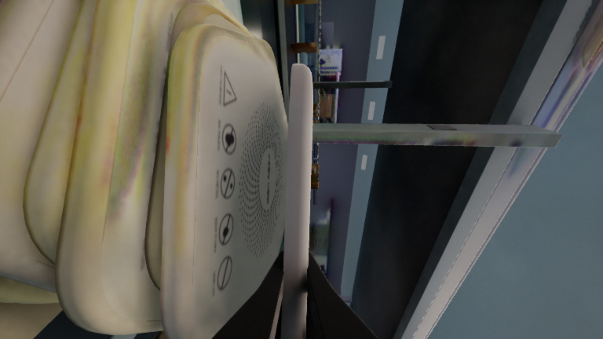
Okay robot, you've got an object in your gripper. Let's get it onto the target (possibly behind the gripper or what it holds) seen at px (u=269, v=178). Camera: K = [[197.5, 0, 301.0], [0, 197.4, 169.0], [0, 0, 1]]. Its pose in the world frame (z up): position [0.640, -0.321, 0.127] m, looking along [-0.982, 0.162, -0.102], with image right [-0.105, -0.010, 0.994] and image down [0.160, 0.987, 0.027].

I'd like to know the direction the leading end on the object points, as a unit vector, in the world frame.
[0.13, -0.03, -0.99]
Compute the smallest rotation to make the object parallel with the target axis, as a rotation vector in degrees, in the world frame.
[2, 7, 0]
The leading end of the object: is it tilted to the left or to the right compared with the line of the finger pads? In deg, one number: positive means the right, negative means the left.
-90
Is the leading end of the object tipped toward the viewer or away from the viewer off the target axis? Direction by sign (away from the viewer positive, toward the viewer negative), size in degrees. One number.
-8
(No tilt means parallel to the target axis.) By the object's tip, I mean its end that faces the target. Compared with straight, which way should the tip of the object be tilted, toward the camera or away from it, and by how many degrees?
Away from the camera, 8°
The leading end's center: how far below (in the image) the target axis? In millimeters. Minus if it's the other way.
19
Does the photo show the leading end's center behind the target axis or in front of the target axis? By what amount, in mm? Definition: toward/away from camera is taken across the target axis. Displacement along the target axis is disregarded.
Unclear from this view: somewhere between 1 mm in front and 15 mm behind. A closer look or another angle would help.
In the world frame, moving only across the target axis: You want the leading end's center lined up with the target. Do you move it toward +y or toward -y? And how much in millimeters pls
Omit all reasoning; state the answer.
20 mm -y
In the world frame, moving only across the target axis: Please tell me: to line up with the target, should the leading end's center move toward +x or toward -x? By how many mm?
Hard to tell from this view: probably between 1 mm -x and 11 mm +x. I'd look again from closer, or from another side.
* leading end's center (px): (291, 198)
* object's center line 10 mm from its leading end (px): (301, 198)
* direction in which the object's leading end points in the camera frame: [-1.00, -0.03, -0.03]
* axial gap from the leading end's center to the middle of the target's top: 22 mm
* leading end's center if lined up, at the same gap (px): (291, 179)
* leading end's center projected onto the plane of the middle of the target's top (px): (269, 197)
